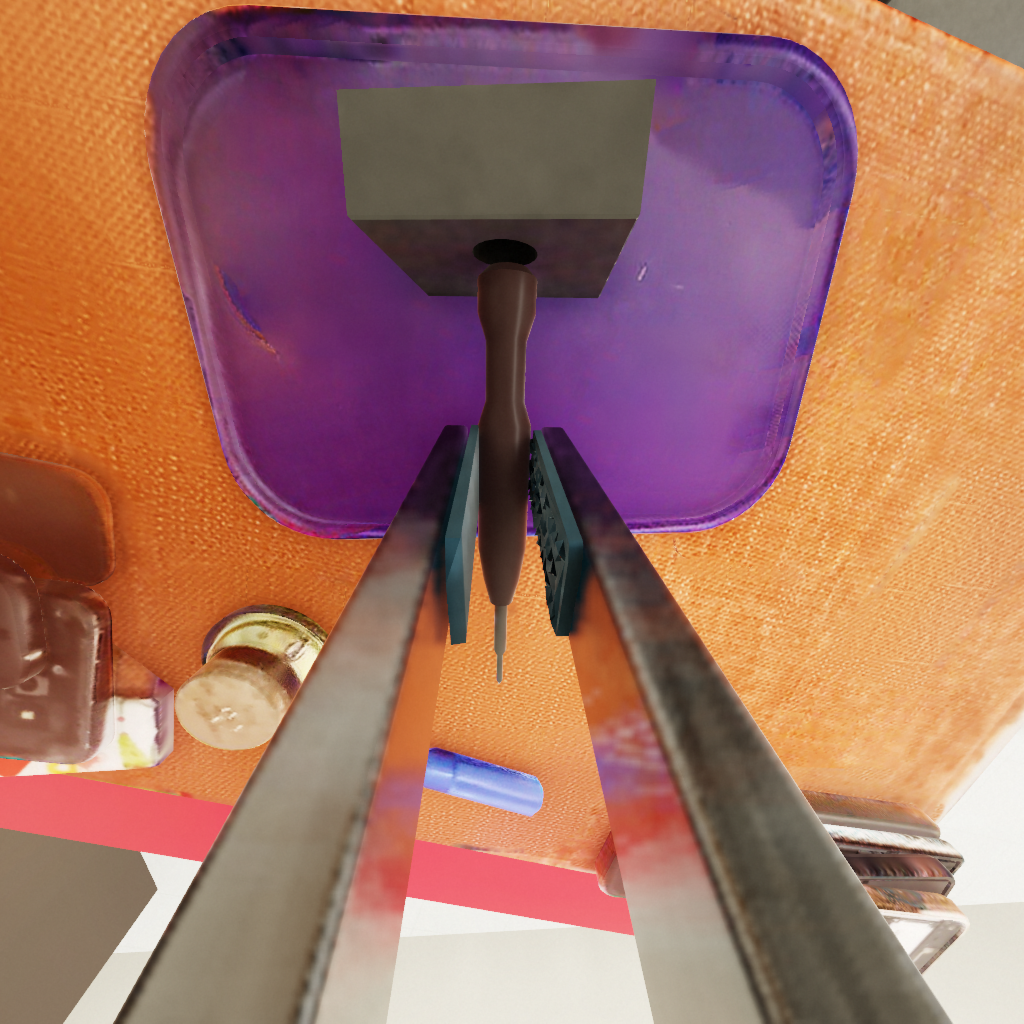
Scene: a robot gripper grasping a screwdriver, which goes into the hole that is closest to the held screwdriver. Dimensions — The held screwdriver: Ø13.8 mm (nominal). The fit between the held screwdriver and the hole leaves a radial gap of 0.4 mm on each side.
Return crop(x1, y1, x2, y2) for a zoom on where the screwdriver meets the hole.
crop(380, 150, 700, 470)
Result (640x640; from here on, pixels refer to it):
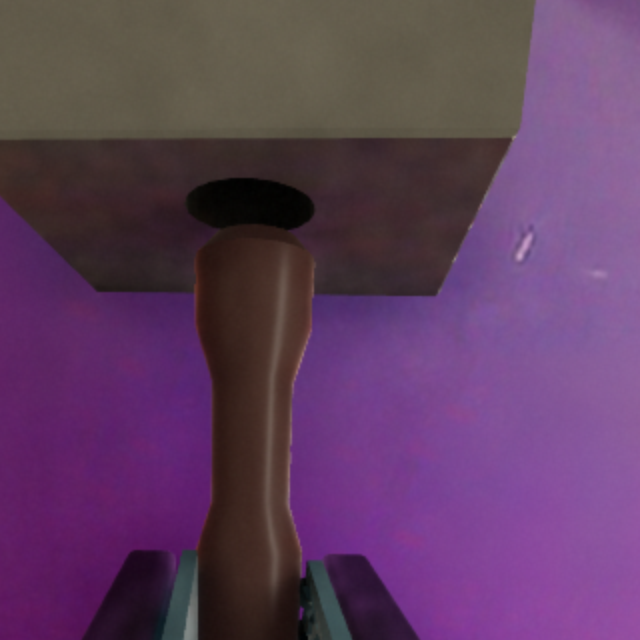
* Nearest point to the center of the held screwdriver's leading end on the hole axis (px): (249, 234)
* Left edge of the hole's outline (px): (184, 205)
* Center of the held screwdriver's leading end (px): (255, 241)
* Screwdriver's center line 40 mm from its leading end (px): (248, 589)
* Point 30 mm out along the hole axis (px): (242, 489)
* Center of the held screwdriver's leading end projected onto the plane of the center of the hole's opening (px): (256, 215)
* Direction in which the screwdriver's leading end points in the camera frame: [0.03, -0.96, -0.29]
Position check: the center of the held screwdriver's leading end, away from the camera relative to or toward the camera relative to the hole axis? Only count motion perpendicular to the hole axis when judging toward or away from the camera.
Away
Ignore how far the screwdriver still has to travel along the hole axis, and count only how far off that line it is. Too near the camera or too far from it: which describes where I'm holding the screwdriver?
Too far from it.
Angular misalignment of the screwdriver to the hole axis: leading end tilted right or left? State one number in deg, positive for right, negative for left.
-0.5
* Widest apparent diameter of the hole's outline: 131 px
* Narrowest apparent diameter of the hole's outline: 56 px
